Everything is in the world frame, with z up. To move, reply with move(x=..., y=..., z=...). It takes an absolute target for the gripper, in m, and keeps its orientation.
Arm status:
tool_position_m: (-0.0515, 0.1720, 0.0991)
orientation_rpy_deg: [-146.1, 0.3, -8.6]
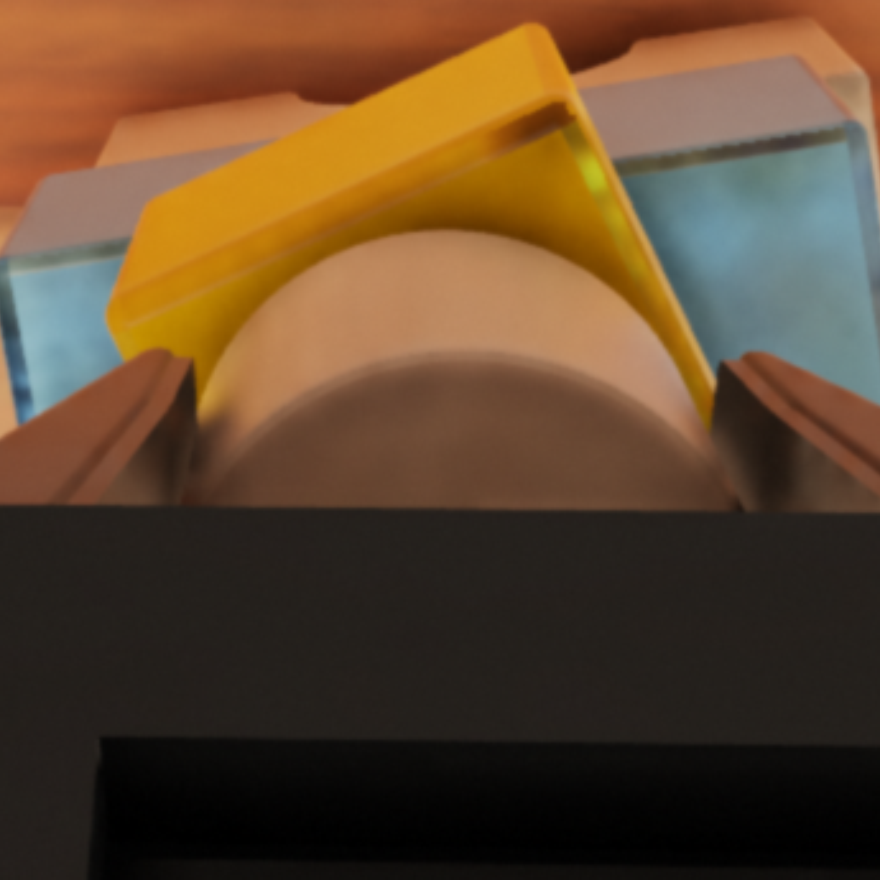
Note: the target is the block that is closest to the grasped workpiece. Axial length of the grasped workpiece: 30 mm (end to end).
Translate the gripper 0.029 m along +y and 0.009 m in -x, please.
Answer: move(x=-0.0605, y=0.2010, z=0.0991)
